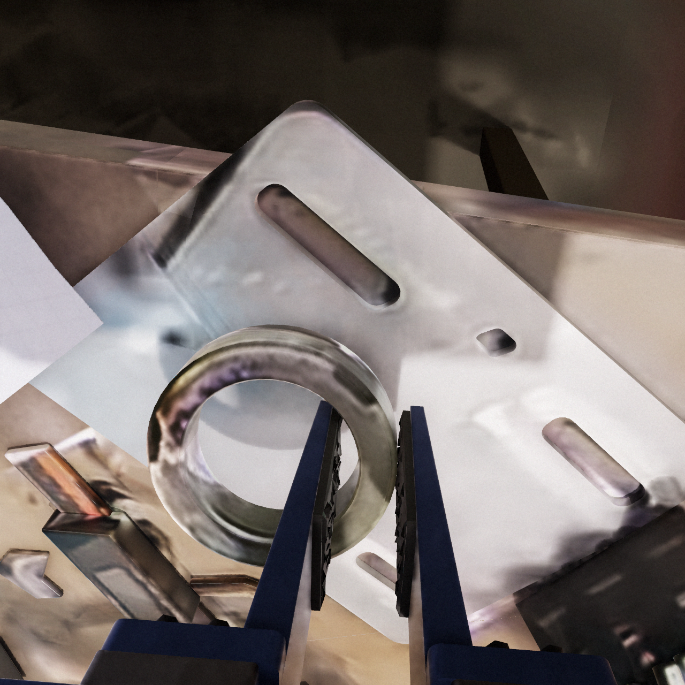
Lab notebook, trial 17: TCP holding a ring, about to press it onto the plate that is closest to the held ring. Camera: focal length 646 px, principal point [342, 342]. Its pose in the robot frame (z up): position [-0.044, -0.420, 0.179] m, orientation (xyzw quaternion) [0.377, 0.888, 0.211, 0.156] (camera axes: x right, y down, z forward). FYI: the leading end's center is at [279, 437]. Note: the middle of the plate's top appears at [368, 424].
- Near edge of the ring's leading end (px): [301, 327]
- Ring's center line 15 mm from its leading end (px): [269, 462]
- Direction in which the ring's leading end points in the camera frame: [0.07, -0.31, 0.95]
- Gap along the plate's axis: 29.3 mm
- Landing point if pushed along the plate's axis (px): [297, 382]
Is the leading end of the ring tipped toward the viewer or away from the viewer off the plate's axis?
Away
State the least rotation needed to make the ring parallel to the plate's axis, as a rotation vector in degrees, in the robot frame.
[-6, 10, 0]
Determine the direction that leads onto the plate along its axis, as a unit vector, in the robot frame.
[0.00, 0.00, -1.00]
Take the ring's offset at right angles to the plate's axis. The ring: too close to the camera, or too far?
Too close
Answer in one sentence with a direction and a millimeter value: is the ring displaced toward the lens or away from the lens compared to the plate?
It is displaced 10.5 mm toward the lens.
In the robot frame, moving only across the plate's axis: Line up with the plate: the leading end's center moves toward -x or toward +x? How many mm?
-x, 4.7 mm
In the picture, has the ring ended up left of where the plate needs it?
Yes
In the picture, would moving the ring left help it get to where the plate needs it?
No
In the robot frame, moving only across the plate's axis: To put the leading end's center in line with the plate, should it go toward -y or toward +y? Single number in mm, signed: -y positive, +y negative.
-27.9
